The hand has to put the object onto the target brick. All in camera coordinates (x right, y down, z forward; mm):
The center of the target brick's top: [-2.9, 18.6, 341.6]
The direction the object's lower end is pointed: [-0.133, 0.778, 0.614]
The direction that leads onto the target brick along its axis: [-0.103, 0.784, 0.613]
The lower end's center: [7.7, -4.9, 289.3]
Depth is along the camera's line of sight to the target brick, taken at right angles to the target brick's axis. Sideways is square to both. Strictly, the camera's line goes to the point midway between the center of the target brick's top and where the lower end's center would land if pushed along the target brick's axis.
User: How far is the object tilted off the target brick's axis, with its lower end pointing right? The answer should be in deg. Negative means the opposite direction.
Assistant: -1.7
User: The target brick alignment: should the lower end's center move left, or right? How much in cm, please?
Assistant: Left, 0.78 cm
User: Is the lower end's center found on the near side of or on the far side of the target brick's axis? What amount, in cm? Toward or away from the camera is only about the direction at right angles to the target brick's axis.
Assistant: Near side, 2.61 cm
